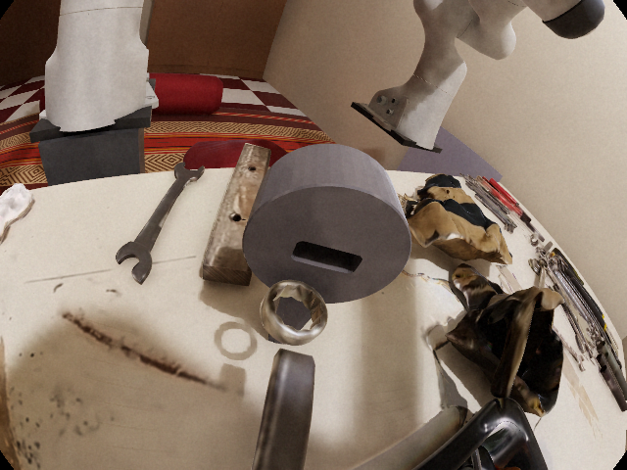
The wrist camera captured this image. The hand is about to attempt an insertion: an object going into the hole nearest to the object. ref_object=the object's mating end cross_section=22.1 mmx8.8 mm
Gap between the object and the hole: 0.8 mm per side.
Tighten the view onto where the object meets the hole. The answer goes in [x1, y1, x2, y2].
[170, 150, 490, 470]
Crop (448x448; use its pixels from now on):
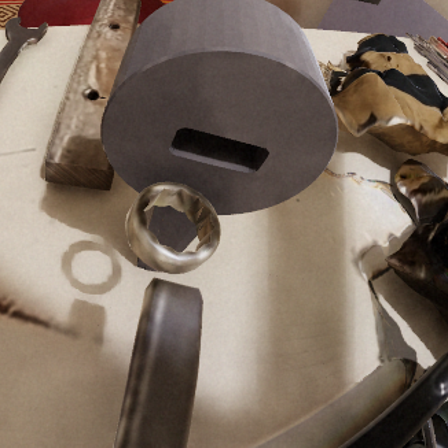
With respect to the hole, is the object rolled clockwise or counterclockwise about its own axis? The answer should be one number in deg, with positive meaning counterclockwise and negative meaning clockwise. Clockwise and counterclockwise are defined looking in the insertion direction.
-5.4
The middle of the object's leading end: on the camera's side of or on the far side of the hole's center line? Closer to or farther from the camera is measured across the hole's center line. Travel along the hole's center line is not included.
Far side
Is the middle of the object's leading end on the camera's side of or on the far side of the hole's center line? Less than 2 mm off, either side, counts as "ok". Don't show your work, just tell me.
Far side
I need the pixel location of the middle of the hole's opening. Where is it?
(219, 152)
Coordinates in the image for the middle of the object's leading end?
(180, 190)
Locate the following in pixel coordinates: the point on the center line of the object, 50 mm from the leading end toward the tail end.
(142, 393)
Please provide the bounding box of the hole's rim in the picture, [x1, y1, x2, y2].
[167, 125, 272, 174]
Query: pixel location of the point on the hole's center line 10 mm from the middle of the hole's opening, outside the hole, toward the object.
(219, 184)
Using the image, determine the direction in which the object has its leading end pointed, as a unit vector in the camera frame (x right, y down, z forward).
[0.12, -0.67, 0.73]
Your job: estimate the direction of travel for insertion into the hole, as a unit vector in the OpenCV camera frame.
[0.03, -0.68, 0.73]
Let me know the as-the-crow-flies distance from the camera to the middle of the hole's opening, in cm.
9.0 cm
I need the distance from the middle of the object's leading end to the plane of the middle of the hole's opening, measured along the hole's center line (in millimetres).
5.3 mm
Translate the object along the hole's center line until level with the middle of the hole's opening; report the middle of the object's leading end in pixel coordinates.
(181, 174)
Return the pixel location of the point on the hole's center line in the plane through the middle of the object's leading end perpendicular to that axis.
(219, 168)
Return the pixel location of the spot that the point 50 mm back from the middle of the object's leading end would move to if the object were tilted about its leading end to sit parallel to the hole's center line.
(164, 395)
